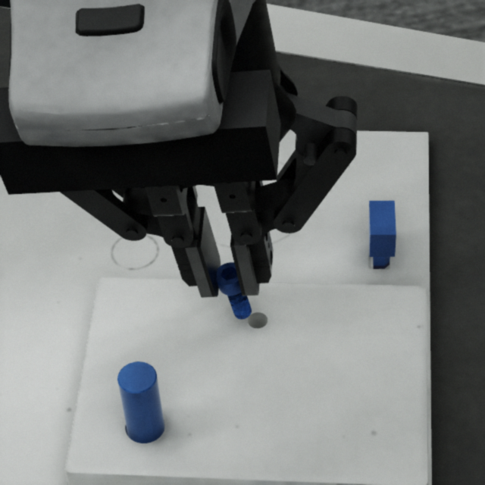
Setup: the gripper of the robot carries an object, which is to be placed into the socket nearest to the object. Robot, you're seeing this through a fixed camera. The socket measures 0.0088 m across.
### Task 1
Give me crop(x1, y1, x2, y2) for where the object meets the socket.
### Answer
crop(190, 250, 290, 350)
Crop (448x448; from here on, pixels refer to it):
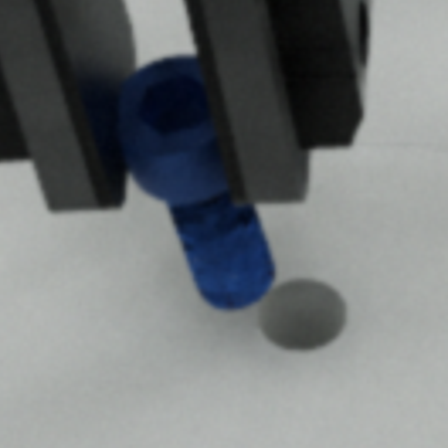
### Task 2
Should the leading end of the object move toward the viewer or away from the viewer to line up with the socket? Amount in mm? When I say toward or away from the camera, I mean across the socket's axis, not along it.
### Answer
Toward, 1.5 mm
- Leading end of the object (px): (236, 277)
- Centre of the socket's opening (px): (301, 314)
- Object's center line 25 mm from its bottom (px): (182, 122)
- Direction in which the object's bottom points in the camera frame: [0.21, 0.64, 0.74]
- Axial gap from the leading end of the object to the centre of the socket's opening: 4.7 mm
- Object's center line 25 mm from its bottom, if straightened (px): (224, 118)
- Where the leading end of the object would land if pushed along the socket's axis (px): (238, 306)
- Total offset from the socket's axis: 6.5 mm
